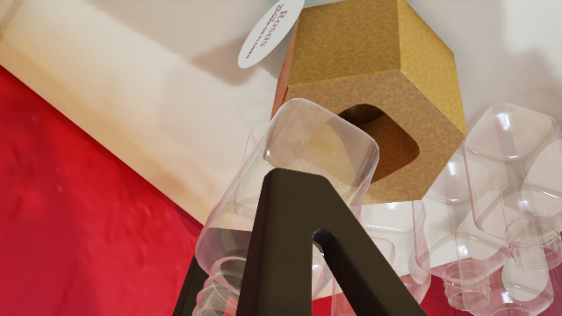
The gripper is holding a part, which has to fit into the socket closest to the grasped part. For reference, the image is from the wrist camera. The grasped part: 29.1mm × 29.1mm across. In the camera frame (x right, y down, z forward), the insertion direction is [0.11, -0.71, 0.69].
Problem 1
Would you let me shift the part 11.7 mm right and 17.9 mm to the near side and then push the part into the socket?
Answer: No. That move goes the wrong way. Swing the part's tail end 14 degrees right and 6 degrees to the far side, pivoting on its leading end. Twist it 23 degrees clockwise, as seen from its tail end. Move the part 11.7 mm right and 17.9 mm to the far side. Then slide it straight in.

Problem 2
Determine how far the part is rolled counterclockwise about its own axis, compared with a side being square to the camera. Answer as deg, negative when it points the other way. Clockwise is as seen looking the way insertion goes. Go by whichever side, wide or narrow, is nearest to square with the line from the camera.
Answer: -4

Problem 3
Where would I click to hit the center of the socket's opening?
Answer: (360, 148)

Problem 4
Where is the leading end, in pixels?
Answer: (319, 148)

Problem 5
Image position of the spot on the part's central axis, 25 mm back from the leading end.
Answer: (286, 211)

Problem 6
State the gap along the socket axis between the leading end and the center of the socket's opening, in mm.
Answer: 19.1

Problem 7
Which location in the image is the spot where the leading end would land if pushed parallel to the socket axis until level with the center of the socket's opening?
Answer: (323, 102)

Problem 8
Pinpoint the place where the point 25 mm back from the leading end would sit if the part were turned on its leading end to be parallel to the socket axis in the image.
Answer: (312, 223)

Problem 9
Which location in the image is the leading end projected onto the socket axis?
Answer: (359, 195)
